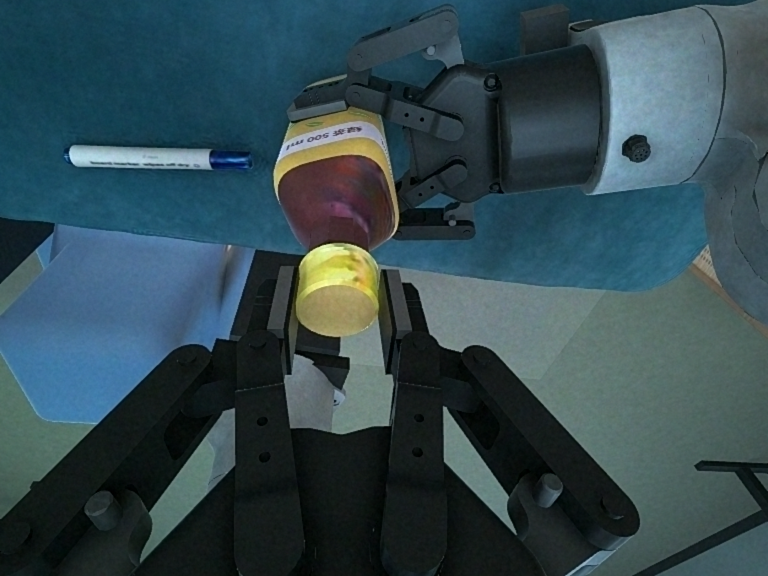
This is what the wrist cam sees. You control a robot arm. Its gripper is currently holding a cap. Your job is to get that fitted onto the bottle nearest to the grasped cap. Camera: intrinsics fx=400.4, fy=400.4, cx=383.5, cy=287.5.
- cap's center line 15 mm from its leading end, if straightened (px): (338, 298)
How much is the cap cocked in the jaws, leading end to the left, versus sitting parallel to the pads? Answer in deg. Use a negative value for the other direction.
0
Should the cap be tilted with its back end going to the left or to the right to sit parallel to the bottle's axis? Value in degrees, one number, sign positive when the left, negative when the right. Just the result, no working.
1
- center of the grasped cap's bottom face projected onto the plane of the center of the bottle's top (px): (339, 262)
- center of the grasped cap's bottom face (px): (338, 274)
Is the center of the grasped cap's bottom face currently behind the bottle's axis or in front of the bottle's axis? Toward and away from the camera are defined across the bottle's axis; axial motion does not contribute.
in front
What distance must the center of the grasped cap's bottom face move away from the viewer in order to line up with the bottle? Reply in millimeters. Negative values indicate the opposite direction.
2
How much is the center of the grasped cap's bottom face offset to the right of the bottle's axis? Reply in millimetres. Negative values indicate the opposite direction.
0
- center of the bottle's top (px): (338, 265)
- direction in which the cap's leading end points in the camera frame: [-0.08, -0.65, 0.75]
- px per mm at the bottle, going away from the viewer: 1.8
